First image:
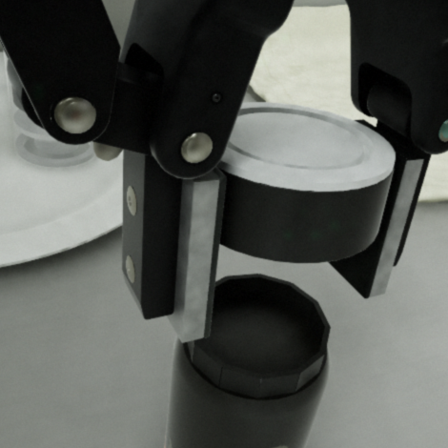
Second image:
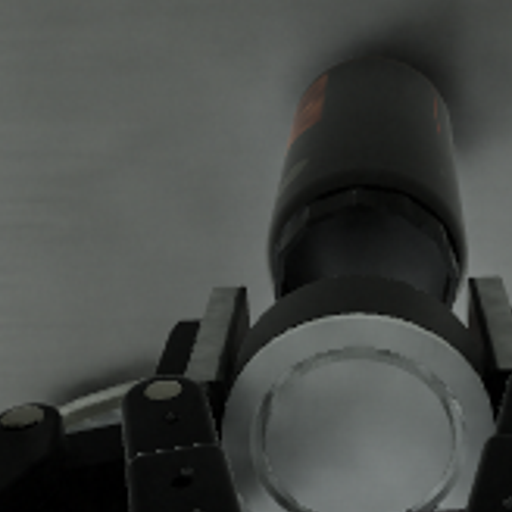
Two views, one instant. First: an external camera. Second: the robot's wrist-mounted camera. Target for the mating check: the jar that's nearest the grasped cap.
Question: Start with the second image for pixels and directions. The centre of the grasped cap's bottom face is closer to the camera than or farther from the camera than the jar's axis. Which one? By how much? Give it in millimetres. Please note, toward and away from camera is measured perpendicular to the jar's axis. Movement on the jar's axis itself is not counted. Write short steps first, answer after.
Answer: The second image: leading end at (359, 390), jar at (365, 287)
The first image: leading end at (282, 210), jar at (260, 321)
Let g be the gap along the axis, d the offset away from the second image's camera, and s the offset to the right in the second image
s ≈ -0.4 mm
In the second image it looks 16.9 mm out along the axis: 0.49 g + 0.87 d = 16.9
In the first image it looks 23.8 mm out along the axis: 0.71 g - 0.6 d + 0.36 s = 23.8
Solving: g = 34.0 mm, d = 0.3 mm
=> 0.3 mm farther

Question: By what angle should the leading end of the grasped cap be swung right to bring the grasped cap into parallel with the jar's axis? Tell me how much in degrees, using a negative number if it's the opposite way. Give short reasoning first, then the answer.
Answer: Leading end at (359, 390)
10 mm back along its center line: (358, 421)
If it were straight, that would be at (357, 428)
The difference has a component of 0.9 px right
At about 6.43 px/mm, that's 0.9 / 6.43 = 0.1 mm
Its rear end leans asin(0.1 / 10) = 1° that way, so its leading end points left
=> 1

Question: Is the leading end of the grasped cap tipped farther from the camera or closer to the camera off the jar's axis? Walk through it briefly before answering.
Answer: Leading end at (359, 390)
10 mm back along its center line: (358, 421)
If it were straight, that would be at (357, 428)
The difference has a component of 6.3 px closer to the camera
At about 5.16 px/mm, that's 6.3 / 5.16 = 1.2 mm
Its rear end leans asin(1.2 / 10) = 7° that way, so its leading end points farther from the camera
=> Farther

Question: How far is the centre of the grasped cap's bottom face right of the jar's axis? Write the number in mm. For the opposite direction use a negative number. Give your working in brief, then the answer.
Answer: Leading end at (359, 390), jar at (365, 287)
Gap along the axis ≈ 34.0 mm
Pushed straight on, it lands at (363, 288)
Its miss has a component of 2.2 px left
Scale that way ≈ 5.21 px/mm
Offset = 2.2 / 5.21 = 0.4 mm
=> -0.4
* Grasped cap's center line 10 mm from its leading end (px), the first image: (289, 167)
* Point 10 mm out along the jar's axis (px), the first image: (266, 291)
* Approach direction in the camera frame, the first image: [-0.18, 0.79, 0.59]
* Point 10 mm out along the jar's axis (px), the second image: (364, 314)
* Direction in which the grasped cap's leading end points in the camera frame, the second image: [0.01, -0.41, 0.91]
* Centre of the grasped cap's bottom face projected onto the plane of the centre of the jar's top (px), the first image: (258, 322)
